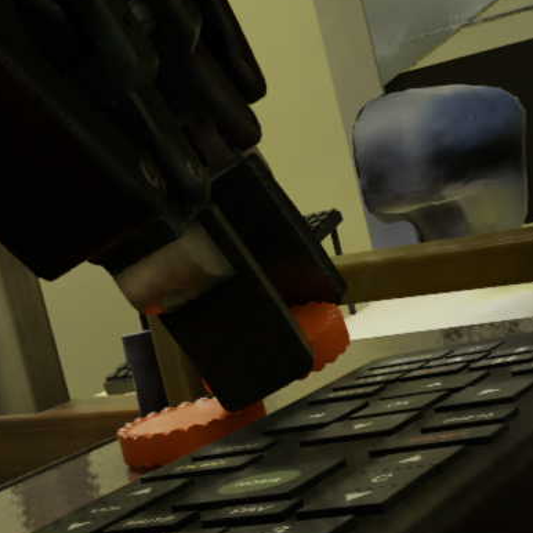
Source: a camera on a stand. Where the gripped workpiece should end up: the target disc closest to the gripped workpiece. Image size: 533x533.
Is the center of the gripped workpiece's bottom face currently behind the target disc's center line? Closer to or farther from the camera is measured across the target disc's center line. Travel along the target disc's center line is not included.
no

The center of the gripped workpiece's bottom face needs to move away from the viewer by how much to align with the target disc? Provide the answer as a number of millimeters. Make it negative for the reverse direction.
5.6

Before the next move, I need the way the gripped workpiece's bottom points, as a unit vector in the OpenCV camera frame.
[0.34, 0.90, 0.28]

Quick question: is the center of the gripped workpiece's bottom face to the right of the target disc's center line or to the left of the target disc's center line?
right

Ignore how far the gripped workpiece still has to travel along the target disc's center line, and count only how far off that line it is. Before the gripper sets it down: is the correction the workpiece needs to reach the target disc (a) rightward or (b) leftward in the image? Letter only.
b

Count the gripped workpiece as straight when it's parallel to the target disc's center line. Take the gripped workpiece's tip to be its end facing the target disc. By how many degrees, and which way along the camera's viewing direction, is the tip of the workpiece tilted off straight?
10° away from the camera

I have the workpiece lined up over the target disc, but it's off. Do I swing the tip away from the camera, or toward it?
Toward the camera.

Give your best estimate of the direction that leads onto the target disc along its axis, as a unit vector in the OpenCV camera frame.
[0.25, 0.96, 0.11]

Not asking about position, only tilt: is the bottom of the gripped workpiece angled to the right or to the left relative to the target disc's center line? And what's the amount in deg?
right, 5 degrees

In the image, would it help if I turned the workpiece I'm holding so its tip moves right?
No

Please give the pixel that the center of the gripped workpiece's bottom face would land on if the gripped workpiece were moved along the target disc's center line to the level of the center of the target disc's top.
(285, 392)

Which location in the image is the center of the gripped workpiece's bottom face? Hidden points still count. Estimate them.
(277, 363)

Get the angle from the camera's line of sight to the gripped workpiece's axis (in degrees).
72 degrees

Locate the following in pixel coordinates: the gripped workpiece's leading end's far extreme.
(268, 342)

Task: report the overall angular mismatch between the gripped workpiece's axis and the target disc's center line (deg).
11 degrees

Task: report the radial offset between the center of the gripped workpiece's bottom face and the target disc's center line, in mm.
21.5 mm
